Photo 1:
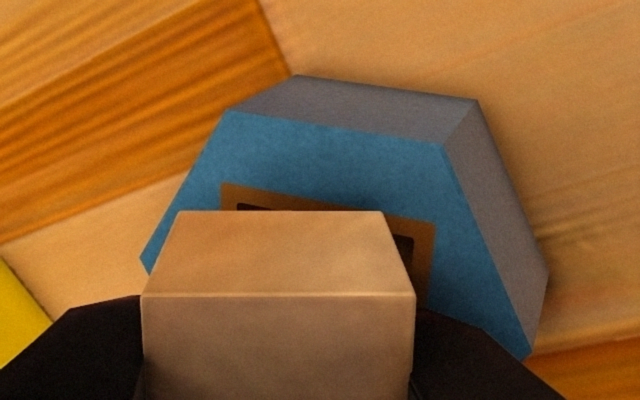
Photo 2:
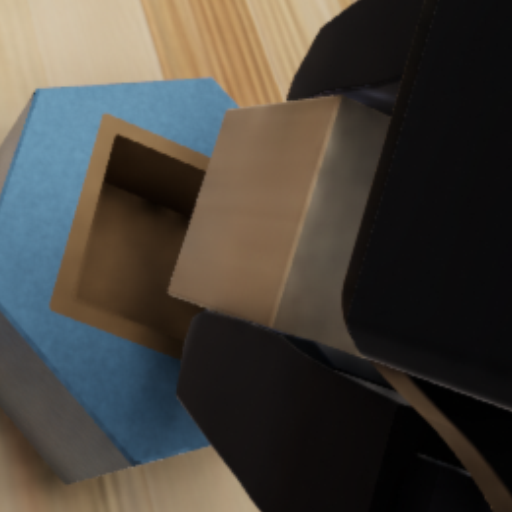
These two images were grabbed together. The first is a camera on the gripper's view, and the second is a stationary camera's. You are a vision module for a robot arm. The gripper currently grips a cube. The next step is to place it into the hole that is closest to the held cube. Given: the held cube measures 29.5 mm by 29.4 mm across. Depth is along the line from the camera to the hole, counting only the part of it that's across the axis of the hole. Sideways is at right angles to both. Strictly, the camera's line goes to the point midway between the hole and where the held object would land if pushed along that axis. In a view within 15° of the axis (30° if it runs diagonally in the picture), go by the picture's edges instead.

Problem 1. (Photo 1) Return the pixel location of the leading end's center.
(280,303)
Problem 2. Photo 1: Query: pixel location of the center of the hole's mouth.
(317,302)
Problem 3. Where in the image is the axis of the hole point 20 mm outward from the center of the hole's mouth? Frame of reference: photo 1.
(269,363)
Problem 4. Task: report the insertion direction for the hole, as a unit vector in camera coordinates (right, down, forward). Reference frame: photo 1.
[0.36, -0.34, 0.87]
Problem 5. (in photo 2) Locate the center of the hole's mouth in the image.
(179,244)
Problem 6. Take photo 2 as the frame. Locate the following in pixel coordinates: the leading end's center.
(276,231)
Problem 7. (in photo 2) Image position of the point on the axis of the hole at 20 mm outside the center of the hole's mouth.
(237,201)
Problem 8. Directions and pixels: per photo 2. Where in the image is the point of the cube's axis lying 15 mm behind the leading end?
(334,239)
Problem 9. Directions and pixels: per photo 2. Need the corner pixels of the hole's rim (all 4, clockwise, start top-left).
(115,133), (271,199), (248,366), (71,297)
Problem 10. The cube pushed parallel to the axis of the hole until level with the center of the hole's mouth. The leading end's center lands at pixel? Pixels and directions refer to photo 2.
(224,264)
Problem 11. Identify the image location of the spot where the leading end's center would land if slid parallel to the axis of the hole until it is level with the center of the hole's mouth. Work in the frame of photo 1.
(320,257)
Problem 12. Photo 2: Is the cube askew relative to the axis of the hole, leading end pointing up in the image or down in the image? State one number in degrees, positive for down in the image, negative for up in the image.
-19.0
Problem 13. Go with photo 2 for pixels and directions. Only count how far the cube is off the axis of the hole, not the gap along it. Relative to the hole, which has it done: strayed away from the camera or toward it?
away
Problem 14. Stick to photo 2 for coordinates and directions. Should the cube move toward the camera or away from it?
toward
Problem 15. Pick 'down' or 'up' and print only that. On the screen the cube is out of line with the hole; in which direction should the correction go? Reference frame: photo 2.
up
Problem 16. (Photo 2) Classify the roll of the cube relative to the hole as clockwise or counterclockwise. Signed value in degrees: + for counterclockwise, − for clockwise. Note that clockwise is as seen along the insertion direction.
3.0
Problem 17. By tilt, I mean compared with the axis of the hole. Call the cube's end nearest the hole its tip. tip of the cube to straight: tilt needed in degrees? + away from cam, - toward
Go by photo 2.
-14.7°
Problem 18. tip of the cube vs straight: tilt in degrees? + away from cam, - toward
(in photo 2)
+14.7°
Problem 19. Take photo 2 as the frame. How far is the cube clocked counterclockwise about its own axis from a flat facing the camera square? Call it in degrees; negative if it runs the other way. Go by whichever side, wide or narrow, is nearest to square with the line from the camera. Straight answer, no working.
-11.9
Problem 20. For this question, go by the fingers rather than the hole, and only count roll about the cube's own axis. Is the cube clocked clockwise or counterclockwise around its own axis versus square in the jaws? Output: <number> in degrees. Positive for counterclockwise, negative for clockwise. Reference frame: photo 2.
0.2
